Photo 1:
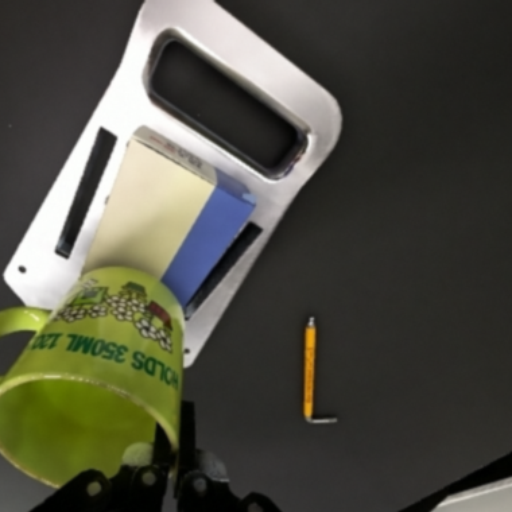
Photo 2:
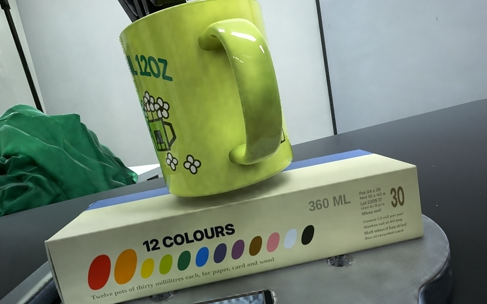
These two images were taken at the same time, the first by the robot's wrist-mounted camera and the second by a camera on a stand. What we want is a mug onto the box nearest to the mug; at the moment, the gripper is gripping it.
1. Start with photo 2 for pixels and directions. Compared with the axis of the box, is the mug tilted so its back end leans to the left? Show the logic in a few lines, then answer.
Leading end at (231, 172)
50 mm back along its center line: (211, 98)
If it were straight, that would be at (216, 97)
The difference has a component of 5.6 px to the left
At about 1.58 px/mm, that's 5.6 / 1.58 = 3.5 mm
Its back end leans asin(3.5 / 50) = 4° that way, so its leading end points to the right
Answer: Yes
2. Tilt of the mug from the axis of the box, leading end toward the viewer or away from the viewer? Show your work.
If it were straight, the mug would be seen about 78° from end-on
It's seen about 76° from end-on
Its back end leans 78 - 76 = 2° toward the viewer, so its leading end points away from the viewer
Answer: Away
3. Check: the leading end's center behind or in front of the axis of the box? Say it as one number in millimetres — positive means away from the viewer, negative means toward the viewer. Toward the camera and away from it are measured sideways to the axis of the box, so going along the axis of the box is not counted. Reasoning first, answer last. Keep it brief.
Photo 2: leading end at (231, 172), box at (232, 185)
Photo 1: leading end at (123, 322), box at (121, 312)
Let g be the gap along the axis, d the offset away from photo 2's camera, and s the offset to the right in photo 2
s ≈ 0.6 mm
In photo 2 it looks 8.9 mm out along the axis: 0.97 g + 0.25 d = 8.9
In photo 1 it looks 3.2 mm across the axis (right is positive): 0.99 d - 0.14 s = 3.2
Solving: g = 8.3 mm, d = 3.3 mm
Answer: +3.3
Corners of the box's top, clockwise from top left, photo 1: (132, 130), (259, 203), (116, 405), (41, 376)
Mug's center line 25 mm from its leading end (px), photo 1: (115, 345)
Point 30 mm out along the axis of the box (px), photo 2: (224, 141)
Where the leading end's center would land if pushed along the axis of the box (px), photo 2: (233, 184)
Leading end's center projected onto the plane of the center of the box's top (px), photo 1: (125, 315)
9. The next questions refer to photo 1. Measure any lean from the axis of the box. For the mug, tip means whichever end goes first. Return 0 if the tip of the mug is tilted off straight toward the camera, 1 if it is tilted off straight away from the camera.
1
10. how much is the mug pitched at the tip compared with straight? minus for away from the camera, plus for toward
-4°
